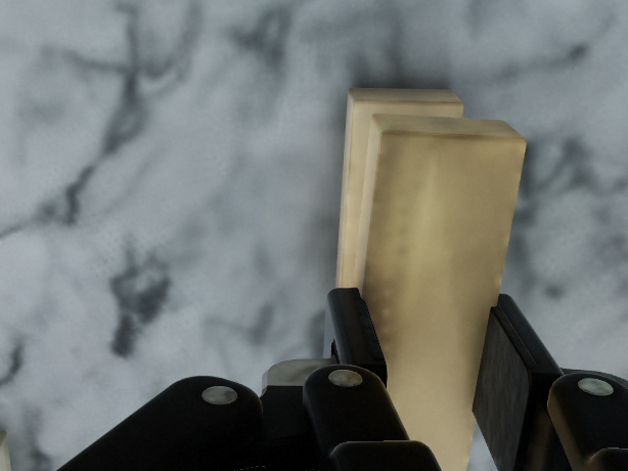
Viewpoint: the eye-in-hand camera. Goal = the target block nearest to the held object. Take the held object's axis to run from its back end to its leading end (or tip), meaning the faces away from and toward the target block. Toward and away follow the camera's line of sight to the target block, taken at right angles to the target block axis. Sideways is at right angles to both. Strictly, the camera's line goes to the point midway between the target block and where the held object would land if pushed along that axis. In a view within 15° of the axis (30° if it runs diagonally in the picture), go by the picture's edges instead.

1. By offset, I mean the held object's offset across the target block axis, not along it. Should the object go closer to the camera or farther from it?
Farther
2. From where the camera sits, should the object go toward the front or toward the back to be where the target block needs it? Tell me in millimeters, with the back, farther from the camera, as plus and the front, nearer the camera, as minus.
+5.8 mm
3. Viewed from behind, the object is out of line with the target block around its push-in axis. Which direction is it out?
Clockwise
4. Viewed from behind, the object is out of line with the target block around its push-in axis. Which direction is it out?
Clockwise
